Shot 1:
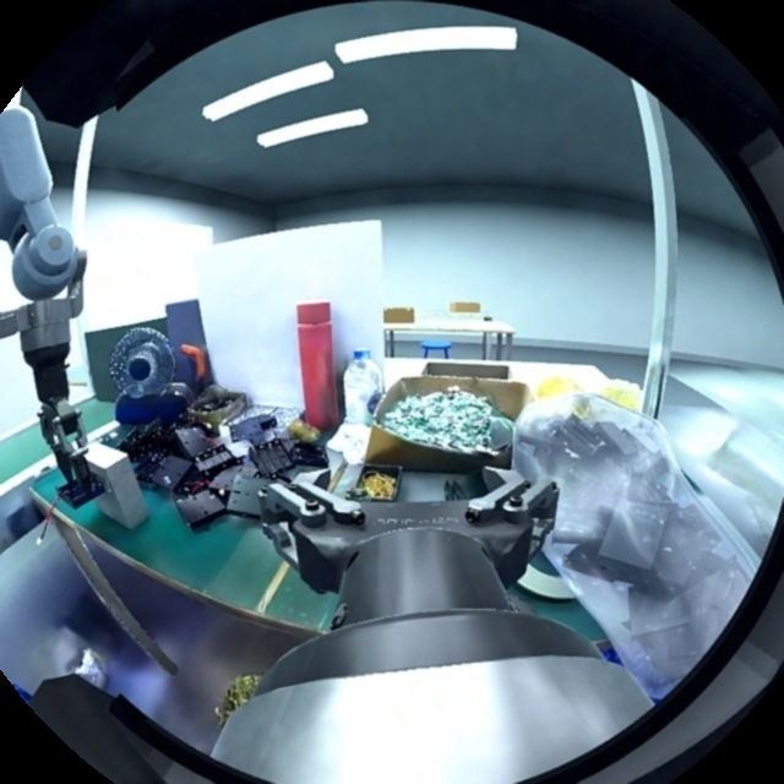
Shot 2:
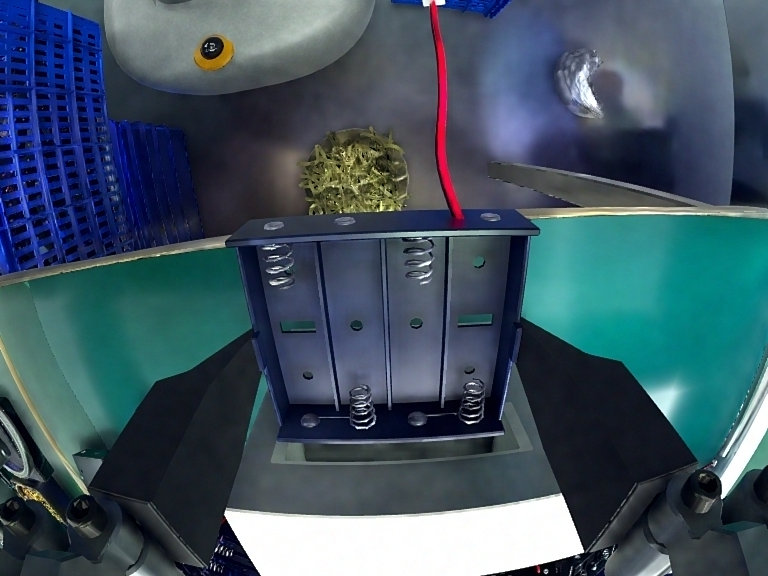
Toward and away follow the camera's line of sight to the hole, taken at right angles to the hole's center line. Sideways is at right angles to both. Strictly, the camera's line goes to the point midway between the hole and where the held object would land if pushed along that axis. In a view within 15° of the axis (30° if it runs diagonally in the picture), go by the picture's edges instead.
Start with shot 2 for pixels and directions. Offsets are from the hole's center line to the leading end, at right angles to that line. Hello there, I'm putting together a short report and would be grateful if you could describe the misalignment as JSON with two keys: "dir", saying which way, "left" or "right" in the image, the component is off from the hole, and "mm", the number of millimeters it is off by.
{"dir": "left", "mm": 3.3}

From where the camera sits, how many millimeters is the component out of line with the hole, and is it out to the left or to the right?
3.3 mm, to the left

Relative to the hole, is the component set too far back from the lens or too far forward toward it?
Too far forward toward the lens, 2.3 mm.

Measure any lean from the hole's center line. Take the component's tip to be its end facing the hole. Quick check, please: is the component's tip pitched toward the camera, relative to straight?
No

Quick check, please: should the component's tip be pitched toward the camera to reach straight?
Yes

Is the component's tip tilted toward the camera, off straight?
No.
